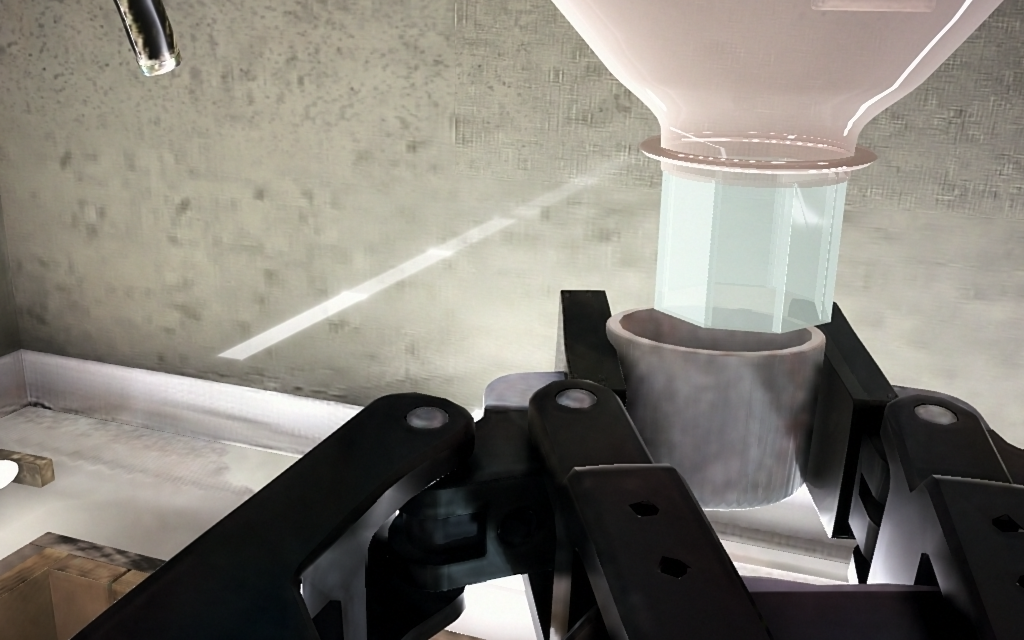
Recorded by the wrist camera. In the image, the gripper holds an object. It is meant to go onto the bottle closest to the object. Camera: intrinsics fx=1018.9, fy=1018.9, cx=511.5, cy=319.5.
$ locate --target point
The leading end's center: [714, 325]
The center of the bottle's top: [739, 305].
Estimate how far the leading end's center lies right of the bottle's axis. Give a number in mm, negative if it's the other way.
-3.4
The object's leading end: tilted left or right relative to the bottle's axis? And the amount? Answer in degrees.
0°
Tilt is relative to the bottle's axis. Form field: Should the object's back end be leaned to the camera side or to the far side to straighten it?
The back end should be leaned 4° to the far side.
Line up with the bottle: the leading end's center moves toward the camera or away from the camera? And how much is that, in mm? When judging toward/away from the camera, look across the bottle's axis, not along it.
Away, 2.4 mm
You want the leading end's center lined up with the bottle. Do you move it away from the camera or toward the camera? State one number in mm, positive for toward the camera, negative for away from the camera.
-2.4
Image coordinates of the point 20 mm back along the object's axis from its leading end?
[703, 451]
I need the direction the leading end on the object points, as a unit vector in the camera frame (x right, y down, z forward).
[0.04, -0.97, -0.24]
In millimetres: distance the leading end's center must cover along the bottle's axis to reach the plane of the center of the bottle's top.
2.8 mm
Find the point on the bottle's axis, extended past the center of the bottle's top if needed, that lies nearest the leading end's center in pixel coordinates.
[738, 322]
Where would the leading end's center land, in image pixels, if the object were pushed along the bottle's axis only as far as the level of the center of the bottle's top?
[716, 307]
